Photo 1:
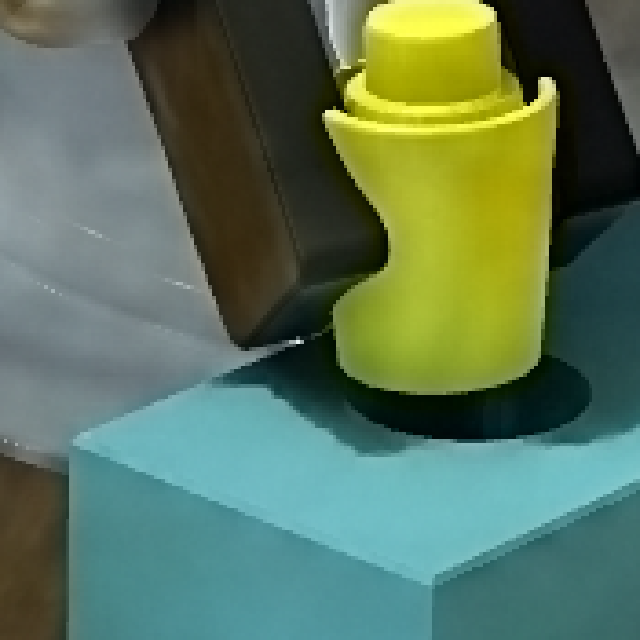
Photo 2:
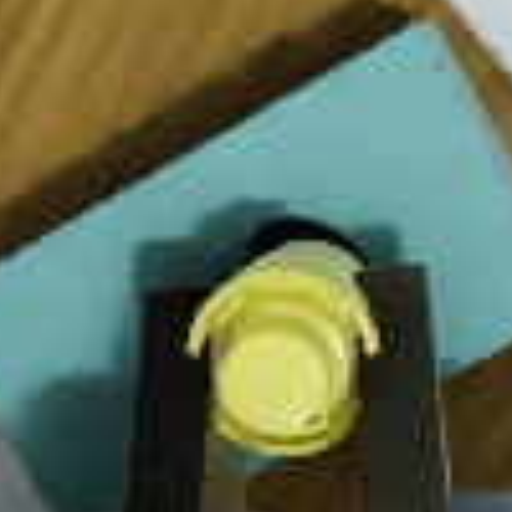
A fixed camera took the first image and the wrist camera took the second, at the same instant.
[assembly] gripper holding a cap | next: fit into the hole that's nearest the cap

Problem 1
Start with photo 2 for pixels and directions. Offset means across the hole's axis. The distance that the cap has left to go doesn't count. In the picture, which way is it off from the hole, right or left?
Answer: right
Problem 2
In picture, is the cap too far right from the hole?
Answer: Yes
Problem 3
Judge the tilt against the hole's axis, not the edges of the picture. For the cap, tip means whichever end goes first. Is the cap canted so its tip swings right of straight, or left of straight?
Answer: Left
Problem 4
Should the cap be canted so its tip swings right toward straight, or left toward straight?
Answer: Right
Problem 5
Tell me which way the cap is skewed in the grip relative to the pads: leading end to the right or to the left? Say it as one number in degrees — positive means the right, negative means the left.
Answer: 4
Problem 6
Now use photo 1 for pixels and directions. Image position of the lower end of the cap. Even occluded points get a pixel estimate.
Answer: [439, 357]
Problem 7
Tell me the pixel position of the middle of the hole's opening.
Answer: [468, 390]
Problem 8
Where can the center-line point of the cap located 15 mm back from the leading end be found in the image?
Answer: [435, 170]
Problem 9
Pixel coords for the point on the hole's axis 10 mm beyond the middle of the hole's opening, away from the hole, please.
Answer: [471, 267]
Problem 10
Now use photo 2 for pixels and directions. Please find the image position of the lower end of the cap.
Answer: [310, 309]
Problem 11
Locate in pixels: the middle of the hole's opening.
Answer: [294, 300]
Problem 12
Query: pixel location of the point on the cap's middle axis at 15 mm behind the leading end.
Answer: [291, 346]
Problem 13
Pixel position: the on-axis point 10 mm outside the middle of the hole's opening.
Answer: [277, 319]
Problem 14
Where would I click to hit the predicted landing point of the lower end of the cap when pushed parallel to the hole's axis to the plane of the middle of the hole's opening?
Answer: [314, 304]
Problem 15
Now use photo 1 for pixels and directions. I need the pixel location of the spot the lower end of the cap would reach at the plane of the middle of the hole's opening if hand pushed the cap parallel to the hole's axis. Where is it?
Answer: [438, 391]
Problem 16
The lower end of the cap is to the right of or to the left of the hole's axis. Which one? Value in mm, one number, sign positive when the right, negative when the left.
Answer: -2
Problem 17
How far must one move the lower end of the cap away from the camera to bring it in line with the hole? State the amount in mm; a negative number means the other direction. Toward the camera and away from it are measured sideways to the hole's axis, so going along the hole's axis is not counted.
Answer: 0
